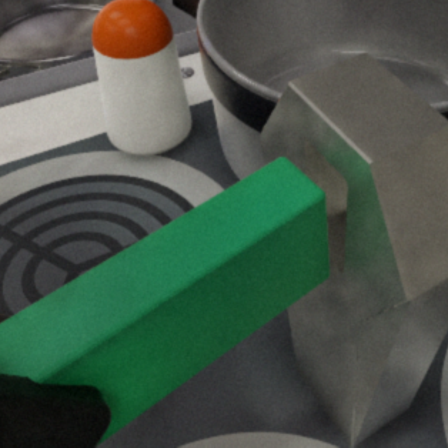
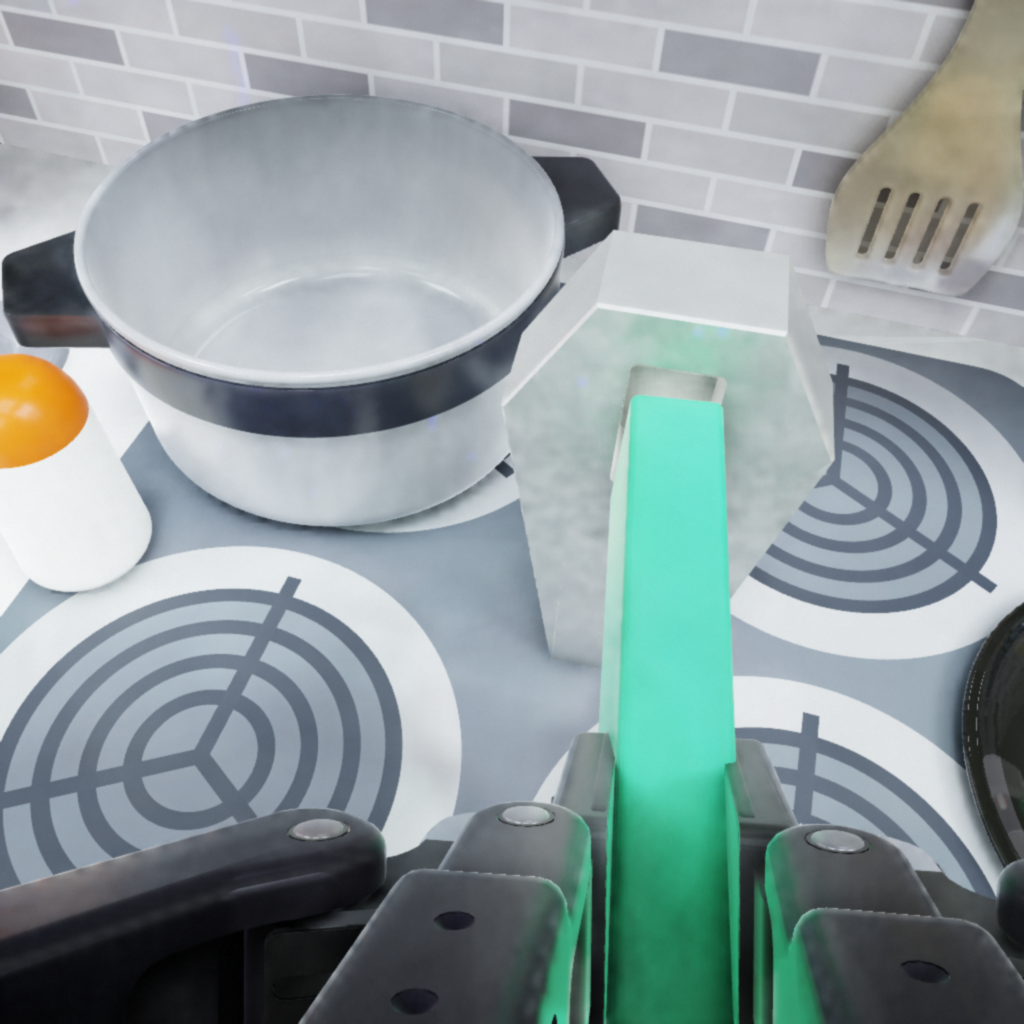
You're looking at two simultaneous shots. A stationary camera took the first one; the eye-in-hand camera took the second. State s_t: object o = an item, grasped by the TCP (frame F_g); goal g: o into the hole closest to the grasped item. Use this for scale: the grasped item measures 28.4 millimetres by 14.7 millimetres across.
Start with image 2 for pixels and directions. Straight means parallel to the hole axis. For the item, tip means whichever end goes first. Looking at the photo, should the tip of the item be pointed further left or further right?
It should be pointed further right.

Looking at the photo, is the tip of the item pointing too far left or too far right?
It's pointing too far left.

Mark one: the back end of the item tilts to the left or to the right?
right

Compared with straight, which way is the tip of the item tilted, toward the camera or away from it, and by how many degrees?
Toward the camera, 4.2°

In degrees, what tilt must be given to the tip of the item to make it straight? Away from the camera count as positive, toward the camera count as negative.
+4.2°

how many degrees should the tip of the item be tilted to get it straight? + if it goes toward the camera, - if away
-4.2°

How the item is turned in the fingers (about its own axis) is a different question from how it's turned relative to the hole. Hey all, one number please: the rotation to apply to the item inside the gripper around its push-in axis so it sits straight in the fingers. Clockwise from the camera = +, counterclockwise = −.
-9.4°

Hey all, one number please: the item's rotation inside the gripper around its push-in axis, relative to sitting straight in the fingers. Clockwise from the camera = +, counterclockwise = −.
9.4°

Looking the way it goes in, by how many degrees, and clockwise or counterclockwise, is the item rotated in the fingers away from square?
It's rotated 9.4° clockwise away from square.
